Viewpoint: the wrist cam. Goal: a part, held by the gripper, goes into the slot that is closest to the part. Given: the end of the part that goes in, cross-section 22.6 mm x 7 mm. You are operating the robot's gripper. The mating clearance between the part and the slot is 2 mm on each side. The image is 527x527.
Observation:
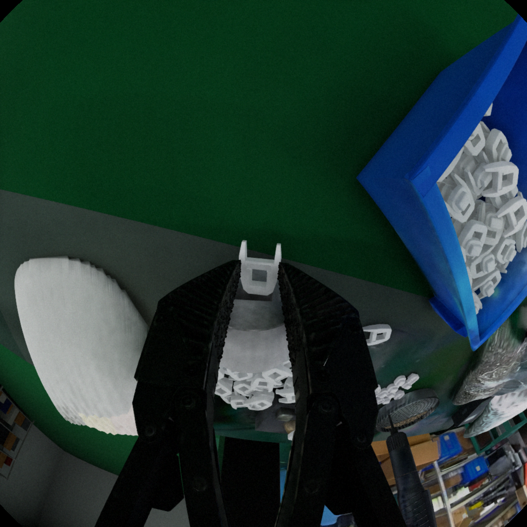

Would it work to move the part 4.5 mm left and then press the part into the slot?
Not yet. Swing the part's back end 7 degrees closer to the camera, pivoting on its leading end. Twist it 7 degrees counterclockwise, as seen from its back end. Then make that move, and guide it straight in.
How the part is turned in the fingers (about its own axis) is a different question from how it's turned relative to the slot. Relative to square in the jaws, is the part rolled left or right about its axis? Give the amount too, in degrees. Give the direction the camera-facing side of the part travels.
8 degrees left
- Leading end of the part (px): (258, 292)
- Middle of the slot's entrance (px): (250, 294)
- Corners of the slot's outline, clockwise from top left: (229, 287), (272, 290), (273, 301), (226, 298)
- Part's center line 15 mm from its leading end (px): (259, 268)
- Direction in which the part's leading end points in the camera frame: [-0.06, 0.93, 0.37]
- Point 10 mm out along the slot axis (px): (251, 280)
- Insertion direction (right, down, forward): [-0.06, 0.87, 0.49]
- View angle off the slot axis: 54 degrees
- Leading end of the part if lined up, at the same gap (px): (250, 291)
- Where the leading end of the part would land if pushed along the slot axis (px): (258, 295)
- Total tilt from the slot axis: 7 degrees
